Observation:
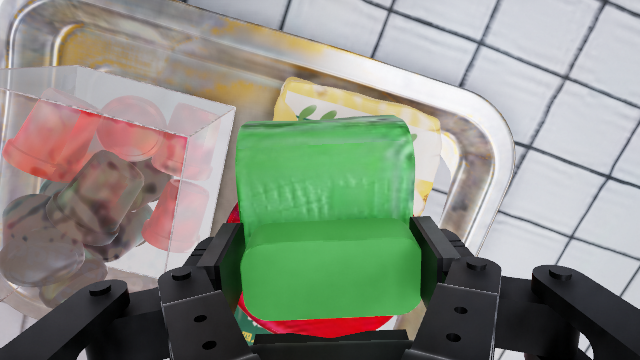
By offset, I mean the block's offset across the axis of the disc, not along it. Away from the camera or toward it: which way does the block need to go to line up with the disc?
away

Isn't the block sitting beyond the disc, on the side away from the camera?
No

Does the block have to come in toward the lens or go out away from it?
out

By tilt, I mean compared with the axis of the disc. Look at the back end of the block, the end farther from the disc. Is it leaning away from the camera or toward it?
Toward it

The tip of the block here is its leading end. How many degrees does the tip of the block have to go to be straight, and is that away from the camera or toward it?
2°, toward the camera
